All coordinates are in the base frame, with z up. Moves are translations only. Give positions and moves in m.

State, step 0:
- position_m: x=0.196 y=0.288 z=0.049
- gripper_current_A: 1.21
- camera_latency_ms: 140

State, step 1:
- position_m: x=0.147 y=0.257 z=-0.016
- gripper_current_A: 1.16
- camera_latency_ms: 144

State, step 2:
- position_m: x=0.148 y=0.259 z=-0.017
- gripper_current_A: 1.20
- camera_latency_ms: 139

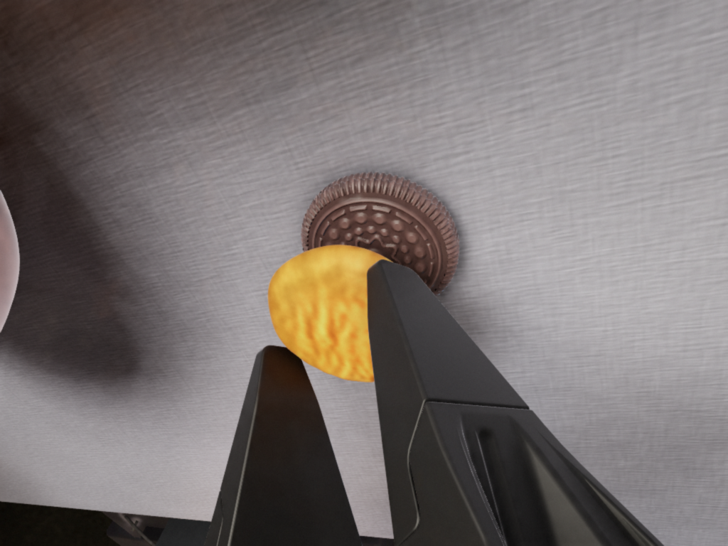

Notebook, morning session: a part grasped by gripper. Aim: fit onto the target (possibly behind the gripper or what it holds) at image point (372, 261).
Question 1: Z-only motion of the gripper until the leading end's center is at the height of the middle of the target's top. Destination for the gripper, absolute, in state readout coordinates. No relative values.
x=0.148 y=0.259 z=-0.032

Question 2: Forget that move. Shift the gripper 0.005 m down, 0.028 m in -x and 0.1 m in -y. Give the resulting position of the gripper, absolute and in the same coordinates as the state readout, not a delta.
x=0.120 y=0.159 z=-0.022
